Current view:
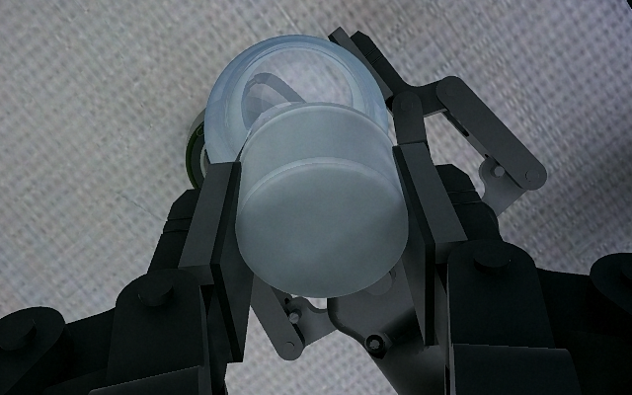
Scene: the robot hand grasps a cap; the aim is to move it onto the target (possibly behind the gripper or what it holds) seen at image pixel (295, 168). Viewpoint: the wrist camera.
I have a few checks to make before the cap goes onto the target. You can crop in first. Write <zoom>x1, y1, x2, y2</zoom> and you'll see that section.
<zoom>130, 75, 450, 395</zoom>
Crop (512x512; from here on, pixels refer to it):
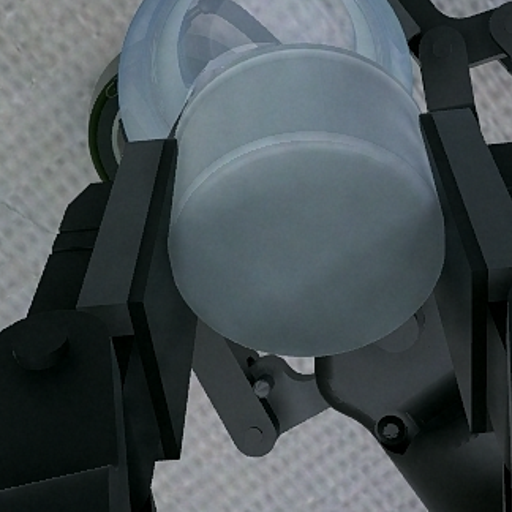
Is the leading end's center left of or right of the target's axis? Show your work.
Leading end at (301,159), target at (263,148)
Gap along the axis ≈ 7.4 mm
Pushed straight on, it lands at (299,149)
Its miss has a component of 36.2 px right
Scale that way ≈ 7.09 px/mm
Offset = 36.2 / 7.09 = 5.1 mm
Answer: Right
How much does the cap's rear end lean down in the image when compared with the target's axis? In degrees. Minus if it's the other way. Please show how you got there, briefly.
Leading end at (301,159)
20 mm back along its center line: (307,251)
If it were straight, that would be at (306,196)
The difference has a component of 57.4 px down in the image
At about 8.45 px/mm, that's 57.4 / 8.45 = 6.8 mm
Its rear end leans asin(6.8 / 20) = 20° that way, so its leading end points up in the image
Answer: 20
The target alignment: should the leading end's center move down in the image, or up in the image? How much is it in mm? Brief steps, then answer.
Leading end at (301,159), target at (263,148)
Gap along the axis ≈ 7.4 mm
Pushed straight on, it lands at (299,149)
Its miss has a component of 0.3 px down in the image
Scale that way ≈ 6.97 px/mm
Offset = 0.3 / 6.97 = 0.0 mm
Answer: 0.0 mm
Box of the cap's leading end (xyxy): [173, 42, 429, 260]
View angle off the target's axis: 11°
